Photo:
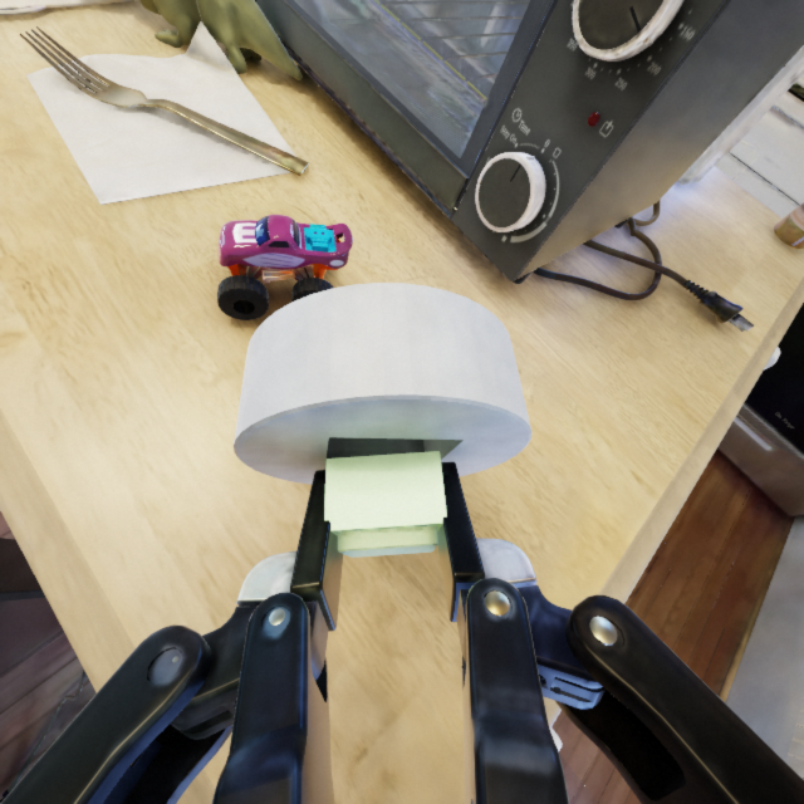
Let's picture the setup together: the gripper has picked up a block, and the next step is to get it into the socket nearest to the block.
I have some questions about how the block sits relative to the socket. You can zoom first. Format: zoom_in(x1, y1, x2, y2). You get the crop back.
zoom_in(290, 350, 550, 610)
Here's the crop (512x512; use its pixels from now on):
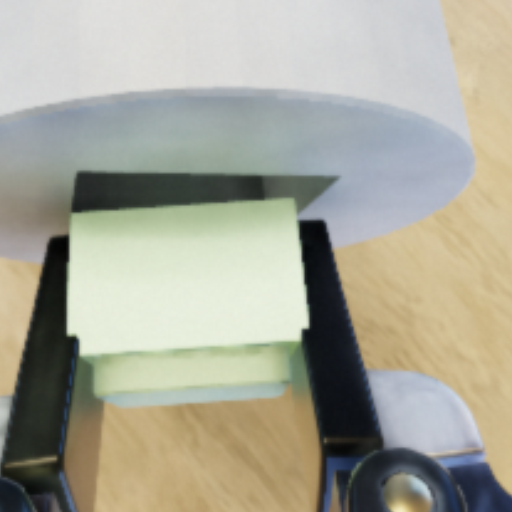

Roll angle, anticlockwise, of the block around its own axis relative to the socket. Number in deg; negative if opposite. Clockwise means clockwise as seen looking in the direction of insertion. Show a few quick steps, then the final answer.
Across its leading end, its midline runs from [91, 242] to [288, 229]
Matched to the socket, that would run from [89, 235] to [283, 236]
So it's rolled about 14° anticlockwise
Final answer: 14

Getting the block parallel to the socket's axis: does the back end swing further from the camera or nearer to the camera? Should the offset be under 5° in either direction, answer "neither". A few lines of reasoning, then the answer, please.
If it were straight, the block would be seen about 76° from end-on
It's seen about 74° from end-on
Its back end leans 76 - 74 = 2° nearer to the camera, so its leading end points further from the camera
Final answer: neither

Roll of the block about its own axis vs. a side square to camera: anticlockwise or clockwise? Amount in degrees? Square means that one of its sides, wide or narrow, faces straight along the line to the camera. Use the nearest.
3° anticlockwise

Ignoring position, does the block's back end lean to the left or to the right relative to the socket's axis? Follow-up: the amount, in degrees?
0°

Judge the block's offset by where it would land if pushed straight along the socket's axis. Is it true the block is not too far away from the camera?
No
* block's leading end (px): [189, 236]
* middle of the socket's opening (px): [189, 212]
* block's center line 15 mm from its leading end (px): [194, 333]
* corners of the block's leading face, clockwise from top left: [70, 212], [295, 197], [283, 254], [107, 266]
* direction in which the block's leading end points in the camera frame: [-0.06, -0.89, 0.45]
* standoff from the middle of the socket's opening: 3.0 mm
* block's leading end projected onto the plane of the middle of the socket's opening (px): [189, 217]
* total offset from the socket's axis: 3.1 mm
